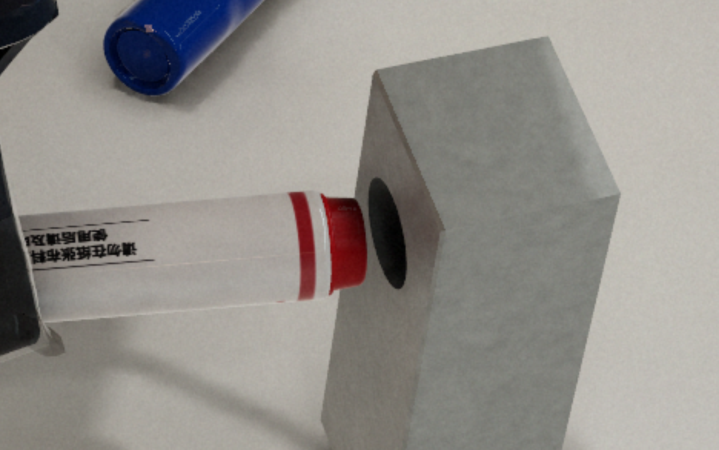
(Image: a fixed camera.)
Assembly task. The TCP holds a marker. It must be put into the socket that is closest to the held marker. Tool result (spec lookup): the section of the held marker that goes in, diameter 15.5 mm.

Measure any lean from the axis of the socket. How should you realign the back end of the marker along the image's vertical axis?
Tilt it down
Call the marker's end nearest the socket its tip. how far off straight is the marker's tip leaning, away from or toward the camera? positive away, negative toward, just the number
-6°
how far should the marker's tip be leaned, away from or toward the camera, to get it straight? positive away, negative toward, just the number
+6°
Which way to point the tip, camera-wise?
Away from the camera.
